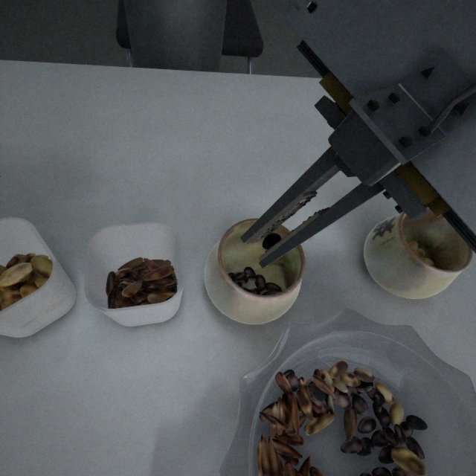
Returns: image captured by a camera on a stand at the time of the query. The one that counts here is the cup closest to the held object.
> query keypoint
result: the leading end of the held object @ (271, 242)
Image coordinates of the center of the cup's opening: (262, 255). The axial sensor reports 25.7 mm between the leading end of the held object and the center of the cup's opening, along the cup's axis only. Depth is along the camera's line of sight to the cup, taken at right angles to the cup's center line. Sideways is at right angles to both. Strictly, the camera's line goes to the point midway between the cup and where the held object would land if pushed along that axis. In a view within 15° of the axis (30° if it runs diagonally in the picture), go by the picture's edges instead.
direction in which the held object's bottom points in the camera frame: [-0.16, 0.38, 0.91]
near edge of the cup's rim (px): (244, 289)

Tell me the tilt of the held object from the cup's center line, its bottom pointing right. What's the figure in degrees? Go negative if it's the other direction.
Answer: -3
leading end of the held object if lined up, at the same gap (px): (271, 239)

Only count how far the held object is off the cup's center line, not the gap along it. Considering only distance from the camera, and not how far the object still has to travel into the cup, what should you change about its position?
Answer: Move it farther from the camera

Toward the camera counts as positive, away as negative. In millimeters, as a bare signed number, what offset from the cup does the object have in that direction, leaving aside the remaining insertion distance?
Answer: 2.2
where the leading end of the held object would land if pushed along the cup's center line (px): (262, 258)
